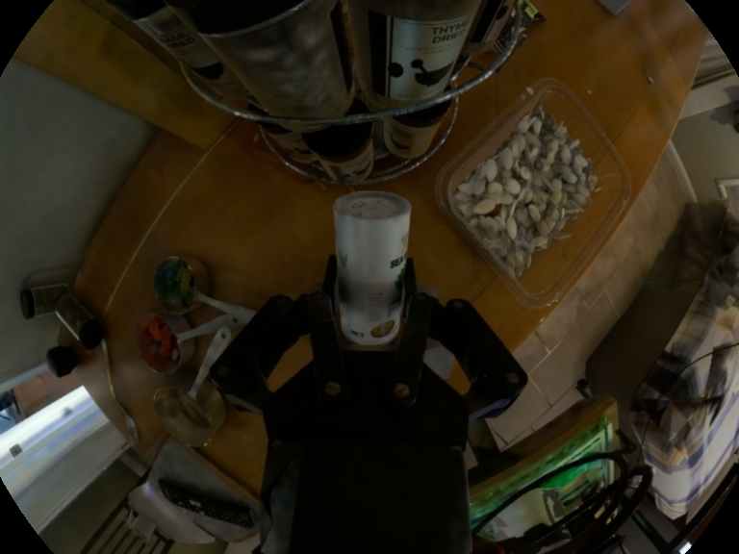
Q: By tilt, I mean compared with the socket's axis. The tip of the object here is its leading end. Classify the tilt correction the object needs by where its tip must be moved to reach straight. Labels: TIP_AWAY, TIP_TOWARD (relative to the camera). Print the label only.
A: TIP_TOWARD

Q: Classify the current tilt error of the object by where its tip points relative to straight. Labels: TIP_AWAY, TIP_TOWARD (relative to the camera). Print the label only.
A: TIP_AWAY

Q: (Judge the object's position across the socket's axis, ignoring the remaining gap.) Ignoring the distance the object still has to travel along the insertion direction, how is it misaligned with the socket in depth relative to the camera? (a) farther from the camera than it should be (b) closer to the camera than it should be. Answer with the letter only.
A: b

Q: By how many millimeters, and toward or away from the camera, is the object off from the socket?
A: 5.2 mm toward the camera.

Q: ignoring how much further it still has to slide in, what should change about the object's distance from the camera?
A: make it farther
